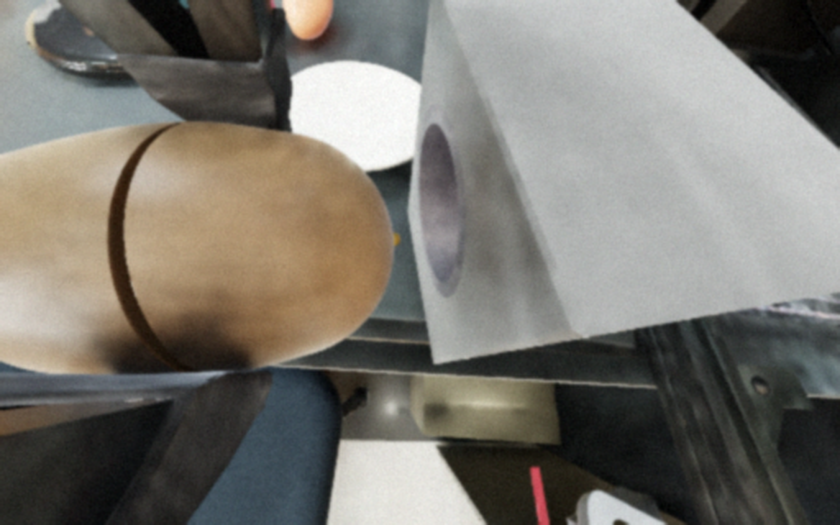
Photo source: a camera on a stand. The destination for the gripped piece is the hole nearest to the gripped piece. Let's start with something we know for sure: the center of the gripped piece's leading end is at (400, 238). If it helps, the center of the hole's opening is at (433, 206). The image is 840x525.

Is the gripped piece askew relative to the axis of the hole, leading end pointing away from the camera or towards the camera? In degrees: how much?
1° towards
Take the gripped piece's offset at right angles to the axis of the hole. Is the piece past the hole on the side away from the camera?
No
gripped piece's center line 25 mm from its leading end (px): (277, 247)
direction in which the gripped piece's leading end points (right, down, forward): [0.99, -0.08, 0.14]
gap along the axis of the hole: 13.5 mm
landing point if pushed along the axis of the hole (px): (459, 233)
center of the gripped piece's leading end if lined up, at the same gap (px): (390, 210)
